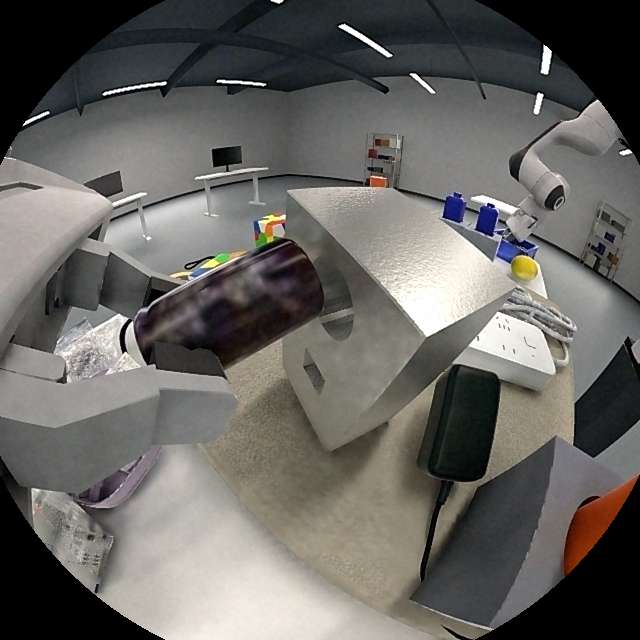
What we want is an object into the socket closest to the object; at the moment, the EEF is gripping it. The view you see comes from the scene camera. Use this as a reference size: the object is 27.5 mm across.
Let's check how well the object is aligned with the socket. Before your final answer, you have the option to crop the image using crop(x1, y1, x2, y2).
crop(140, 170, 410, 440)
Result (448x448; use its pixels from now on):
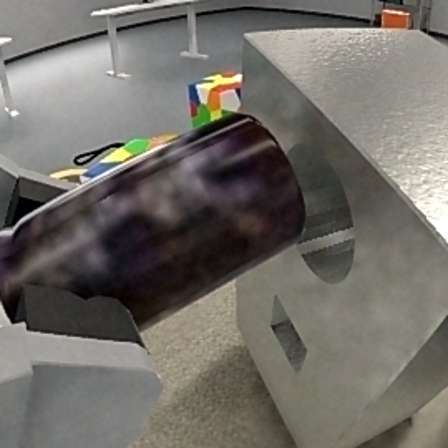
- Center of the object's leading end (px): (267, 176)
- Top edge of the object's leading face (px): (236, 113)
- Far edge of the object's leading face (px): (247, 185)
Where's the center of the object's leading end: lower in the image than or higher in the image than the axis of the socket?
Higher
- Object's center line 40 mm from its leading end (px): (74, 279)
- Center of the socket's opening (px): (313, 214)
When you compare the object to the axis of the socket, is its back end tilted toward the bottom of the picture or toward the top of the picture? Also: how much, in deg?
Down, 12.0°
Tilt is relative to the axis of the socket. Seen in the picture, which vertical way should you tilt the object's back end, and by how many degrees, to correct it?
Up, 12.0°
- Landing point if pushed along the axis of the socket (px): (302, 168)
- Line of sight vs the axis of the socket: 64.6°
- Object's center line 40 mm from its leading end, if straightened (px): (56, 234)
